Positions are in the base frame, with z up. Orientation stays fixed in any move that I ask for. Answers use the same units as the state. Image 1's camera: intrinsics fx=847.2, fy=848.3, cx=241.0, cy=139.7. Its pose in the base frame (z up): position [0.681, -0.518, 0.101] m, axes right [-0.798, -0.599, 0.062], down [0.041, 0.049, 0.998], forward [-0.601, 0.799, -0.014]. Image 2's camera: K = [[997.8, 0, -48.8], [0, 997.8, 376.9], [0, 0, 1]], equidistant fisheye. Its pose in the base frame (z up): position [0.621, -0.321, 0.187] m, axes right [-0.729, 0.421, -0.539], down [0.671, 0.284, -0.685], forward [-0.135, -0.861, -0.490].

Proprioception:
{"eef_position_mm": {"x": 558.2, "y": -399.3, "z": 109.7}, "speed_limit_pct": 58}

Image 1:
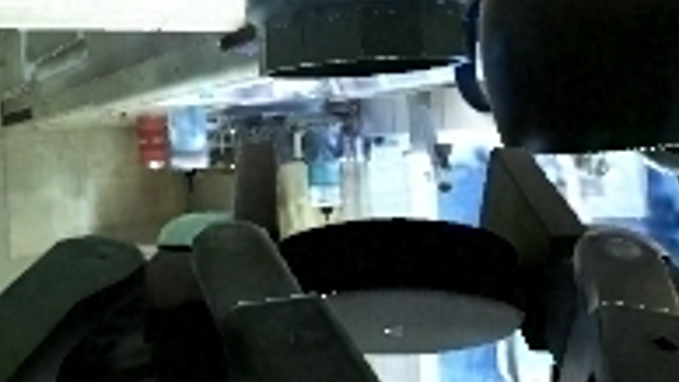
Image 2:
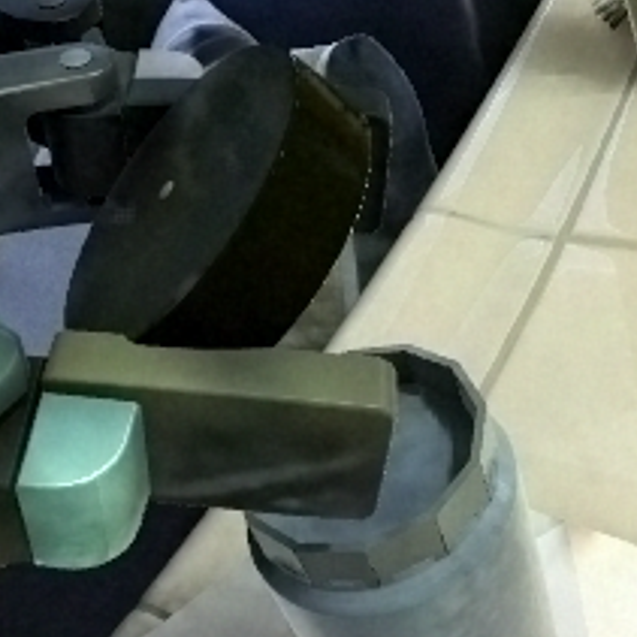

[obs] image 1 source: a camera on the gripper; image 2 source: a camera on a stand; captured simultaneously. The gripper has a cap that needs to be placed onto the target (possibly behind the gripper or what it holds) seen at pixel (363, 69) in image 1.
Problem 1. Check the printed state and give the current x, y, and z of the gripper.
{"x": 558.2, "y": -399.3, "z": 109.7}
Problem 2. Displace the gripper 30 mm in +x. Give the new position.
{"x": 588.2, "y": -399.3, "z": 109.7}
